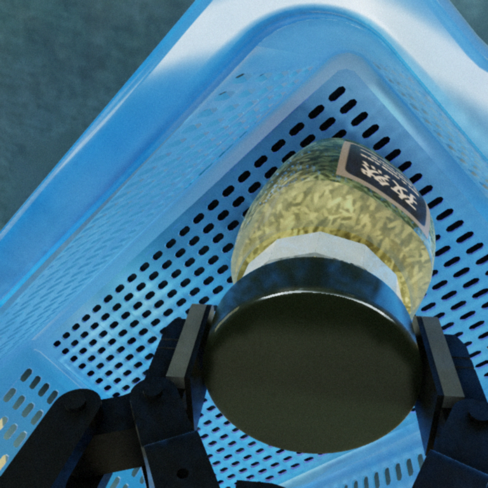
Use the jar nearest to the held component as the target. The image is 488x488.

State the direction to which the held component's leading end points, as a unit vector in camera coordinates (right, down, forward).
[0.12, -0.48, 0.87]
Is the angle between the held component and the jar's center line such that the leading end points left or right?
Left
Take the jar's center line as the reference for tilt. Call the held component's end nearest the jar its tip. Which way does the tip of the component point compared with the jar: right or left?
Left
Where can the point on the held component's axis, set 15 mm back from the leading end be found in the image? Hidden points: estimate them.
[309, 373]
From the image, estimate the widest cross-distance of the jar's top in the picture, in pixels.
174 px
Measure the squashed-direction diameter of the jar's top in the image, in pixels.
136 px
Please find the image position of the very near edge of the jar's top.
[330, 254]
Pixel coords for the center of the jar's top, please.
[314, 328]
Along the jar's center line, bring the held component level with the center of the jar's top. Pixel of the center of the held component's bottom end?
[312, 329]
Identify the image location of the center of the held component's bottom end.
[310, 341]
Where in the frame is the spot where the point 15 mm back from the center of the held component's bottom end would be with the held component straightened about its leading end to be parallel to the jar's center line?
[303, 373]
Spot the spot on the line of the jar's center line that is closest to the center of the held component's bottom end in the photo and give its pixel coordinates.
[311, 340]
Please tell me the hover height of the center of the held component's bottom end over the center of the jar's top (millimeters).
6.3 mm
